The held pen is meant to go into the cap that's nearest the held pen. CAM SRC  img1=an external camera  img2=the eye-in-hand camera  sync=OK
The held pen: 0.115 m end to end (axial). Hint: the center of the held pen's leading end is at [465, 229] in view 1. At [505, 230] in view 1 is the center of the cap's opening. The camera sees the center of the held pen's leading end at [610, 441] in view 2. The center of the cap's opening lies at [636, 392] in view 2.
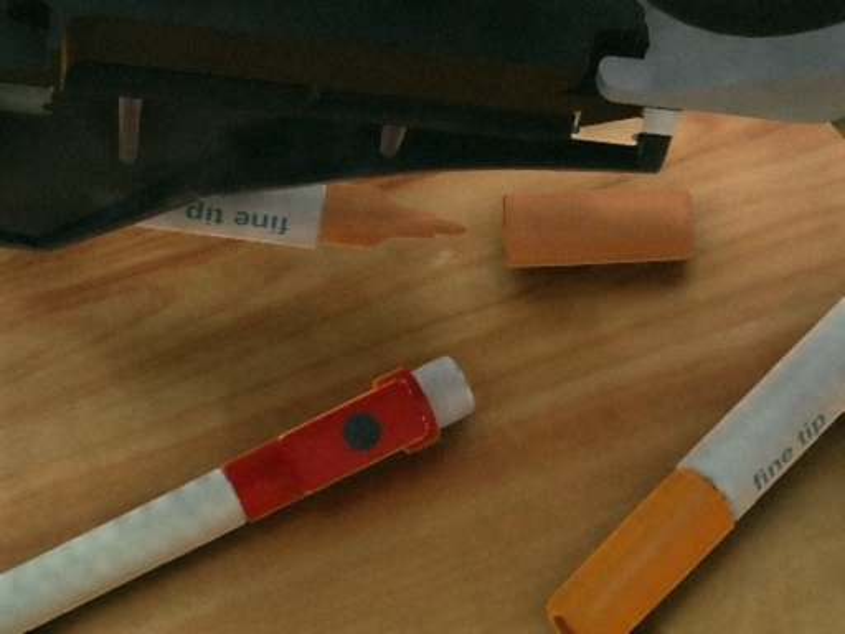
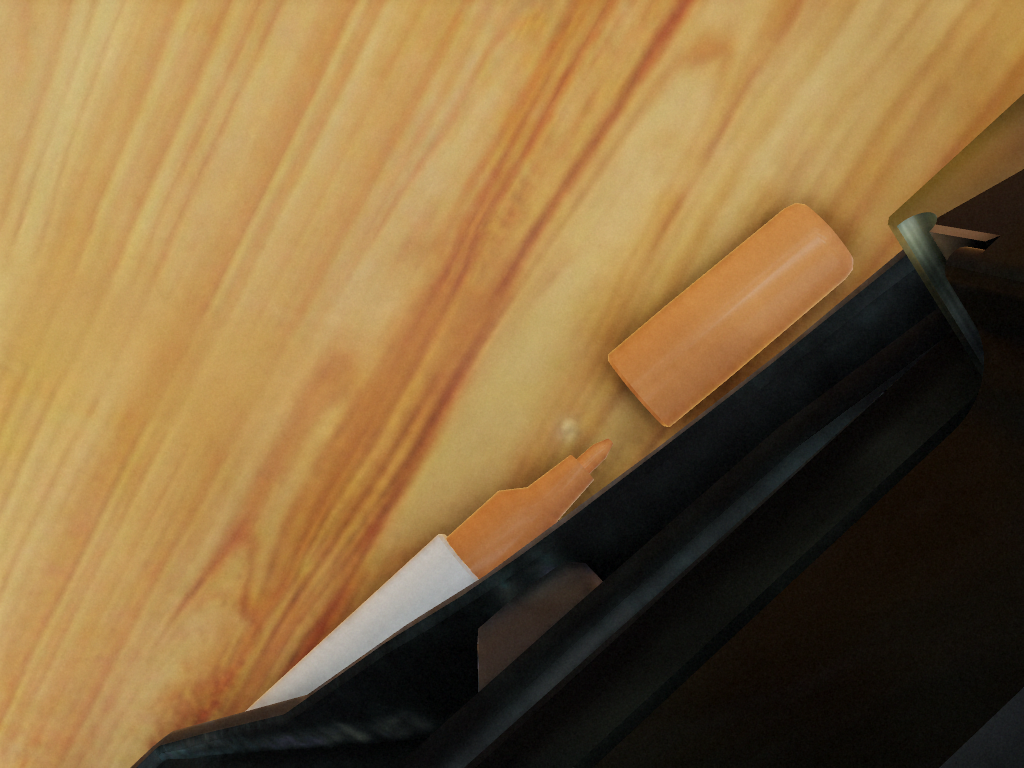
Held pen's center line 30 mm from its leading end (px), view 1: [285, 207]
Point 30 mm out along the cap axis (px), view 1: [326, 236]
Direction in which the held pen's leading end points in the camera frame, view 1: [0.99, 0.12, 0.07]
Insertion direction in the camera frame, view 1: [1.00, -0.03, -0.08]
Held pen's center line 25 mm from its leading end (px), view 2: [467, 573]
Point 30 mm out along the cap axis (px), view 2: [465, 535]
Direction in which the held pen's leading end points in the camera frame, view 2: [0.74, -0.67, 0.07]
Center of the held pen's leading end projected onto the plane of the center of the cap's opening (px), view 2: [649, 409]
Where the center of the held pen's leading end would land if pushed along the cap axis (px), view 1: [504, 228]

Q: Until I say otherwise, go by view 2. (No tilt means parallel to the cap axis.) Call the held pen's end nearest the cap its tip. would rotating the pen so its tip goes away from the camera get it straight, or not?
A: no

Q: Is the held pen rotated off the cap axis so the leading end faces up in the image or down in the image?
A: Up

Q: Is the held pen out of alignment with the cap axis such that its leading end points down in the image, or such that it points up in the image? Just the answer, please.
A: Up

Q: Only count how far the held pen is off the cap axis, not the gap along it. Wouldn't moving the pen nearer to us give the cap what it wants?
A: No

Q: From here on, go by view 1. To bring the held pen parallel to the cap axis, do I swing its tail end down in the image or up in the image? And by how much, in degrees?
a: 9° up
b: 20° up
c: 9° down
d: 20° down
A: c
